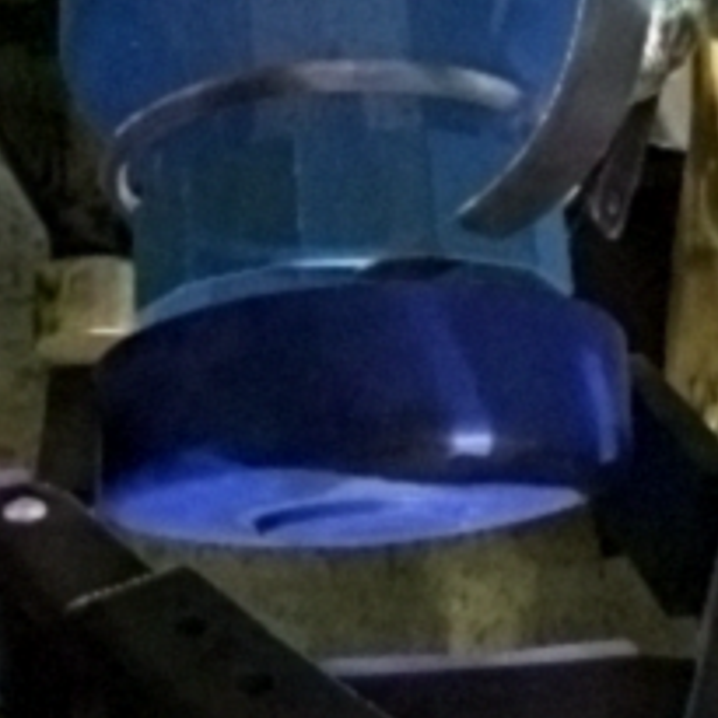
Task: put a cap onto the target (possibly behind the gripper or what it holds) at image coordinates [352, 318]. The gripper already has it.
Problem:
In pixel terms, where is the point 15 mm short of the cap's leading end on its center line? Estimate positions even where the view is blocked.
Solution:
(367, 472)
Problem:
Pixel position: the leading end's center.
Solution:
(361, 365)
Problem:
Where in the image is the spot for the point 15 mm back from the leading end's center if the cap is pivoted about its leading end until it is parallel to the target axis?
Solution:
(367, 473)
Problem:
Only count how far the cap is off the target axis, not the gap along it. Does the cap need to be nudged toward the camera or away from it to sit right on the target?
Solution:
Away from it
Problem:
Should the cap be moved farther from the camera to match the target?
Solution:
Yes
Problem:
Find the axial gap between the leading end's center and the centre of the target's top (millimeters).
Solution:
10.4
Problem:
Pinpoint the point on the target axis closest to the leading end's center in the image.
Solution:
(356, 385)
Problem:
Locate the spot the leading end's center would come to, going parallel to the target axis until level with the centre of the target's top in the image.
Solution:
(356, 292)
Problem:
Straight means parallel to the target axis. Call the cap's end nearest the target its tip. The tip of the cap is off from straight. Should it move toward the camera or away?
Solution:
toward
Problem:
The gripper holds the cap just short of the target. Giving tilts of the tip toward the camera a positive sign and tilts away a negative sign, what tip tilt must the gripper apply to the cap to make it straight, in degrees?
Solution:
+4.7°
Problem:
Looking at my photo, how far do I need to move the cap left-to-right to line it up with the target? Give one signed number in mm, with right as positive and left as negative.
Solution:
-0.9 mm
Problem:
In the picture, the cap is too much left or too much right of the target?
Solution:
Too much right
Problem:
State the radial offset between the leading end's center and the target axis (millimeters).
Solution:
15.0
